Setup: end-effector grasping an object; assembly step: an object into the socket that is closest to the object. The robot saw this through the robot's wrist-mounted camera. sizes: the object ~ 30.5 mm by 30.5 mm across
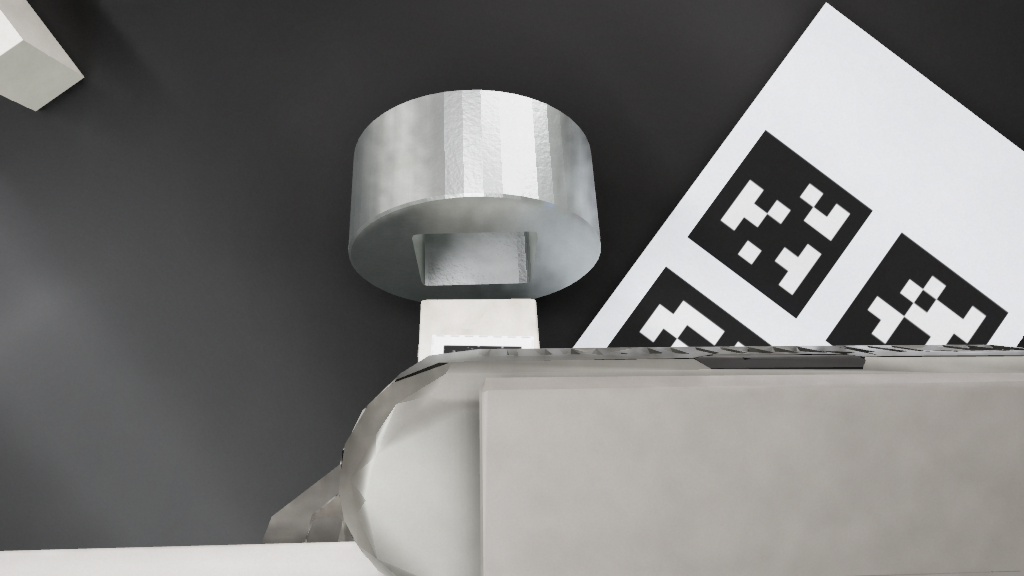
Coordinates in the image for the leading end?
(478, 329)
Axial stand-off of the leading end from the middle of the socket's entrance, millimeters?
18.7 mm
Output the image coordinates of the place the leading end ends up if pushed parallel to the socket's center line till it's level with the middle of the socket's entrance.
(477, 268)
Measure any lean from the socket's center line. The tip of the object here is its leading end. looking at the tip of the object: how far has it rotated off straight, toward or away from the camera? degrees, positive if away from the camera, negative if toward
+14°
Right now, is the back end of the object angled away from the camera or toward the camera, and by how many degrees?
Toward the camera, 14 degrees
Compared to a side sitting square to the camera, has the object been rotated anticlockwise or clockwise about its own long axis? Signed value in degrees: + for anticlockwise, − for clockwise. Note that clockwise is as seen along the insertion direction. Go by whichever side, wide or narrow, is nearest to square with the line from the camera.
-1
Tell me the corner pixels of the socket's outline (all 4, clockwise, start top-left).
(411, 234), (538, 231), (531, 283), (422, 285)
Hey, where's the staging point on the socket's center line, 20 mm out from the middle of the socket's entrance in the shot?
(477, 327)
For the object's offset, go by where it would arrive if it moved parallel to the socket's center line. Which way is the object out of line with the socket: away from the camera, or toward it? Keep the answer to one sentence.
It is out of line away from the camera.
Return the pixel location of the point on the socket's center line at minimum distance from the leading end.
(477, 322)
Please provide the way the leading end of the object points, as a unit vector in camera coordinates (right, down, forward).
[-0.04, -0.79, 0.61]
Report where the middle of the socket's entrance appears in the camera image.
(476, 260)
